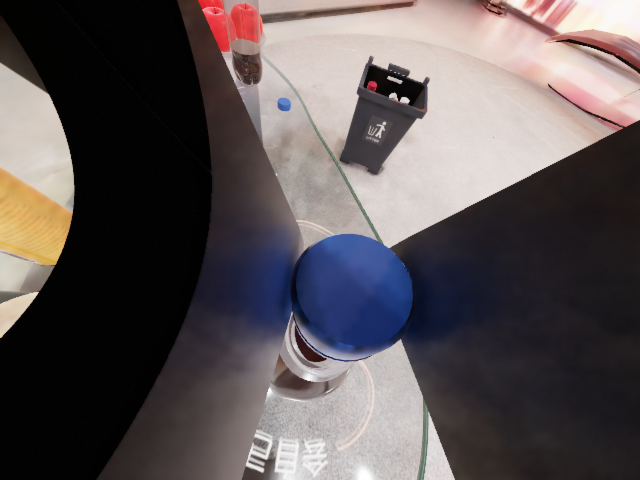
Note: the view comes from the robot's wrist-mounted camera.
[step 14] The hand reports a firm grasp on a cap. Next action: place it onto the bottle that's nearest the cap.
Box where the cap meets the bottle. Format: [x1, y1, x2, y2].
[210, 200, 440, 430]
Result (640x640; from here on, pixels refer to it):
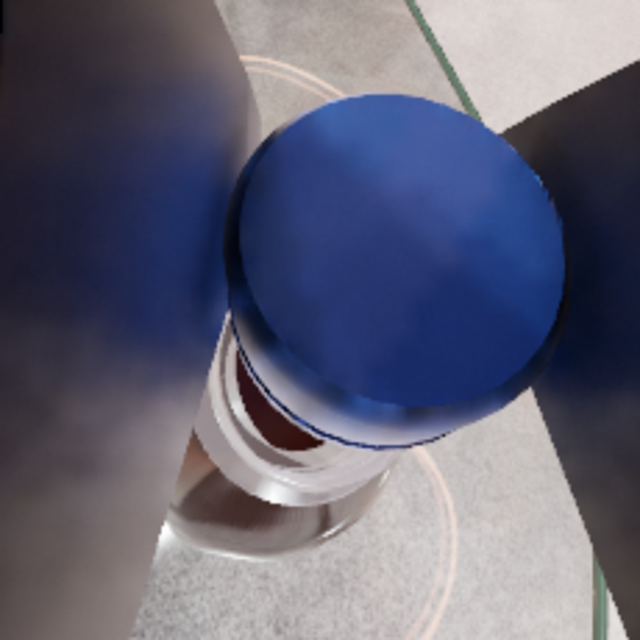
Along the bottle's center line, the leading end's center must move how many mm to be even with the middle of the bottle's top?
Hard to tell from nearly end-on: probably 1 to 12 mm. A look from the side would settle it.
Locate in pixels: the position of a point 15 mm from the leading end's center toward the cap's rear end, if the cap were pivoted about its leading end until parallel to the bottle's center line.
(414, 262)
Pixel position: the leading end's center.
(369, 291)
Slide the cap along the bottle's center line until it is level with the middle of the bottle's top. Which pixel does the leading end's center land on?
(354, 300)
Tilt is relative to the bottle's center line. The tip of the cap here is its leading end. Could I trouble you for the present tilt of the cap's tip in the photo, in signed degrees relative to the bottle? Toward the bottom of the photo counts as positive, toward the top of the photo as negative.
+6°
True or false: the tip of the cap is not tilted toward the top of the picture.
True
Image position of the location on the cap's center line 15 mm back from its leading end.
(392, 244)
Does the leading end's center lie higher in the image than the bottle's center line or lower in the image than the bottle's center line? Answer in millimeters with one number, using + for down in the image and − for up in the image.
-6.6
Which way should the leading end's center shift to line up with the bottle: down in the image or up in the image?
Down
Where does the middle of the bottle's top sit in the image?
(328, 358)
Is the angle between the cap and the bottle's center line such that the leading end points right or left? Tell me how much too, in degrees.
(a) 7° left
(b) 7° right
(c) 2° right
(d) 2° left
b
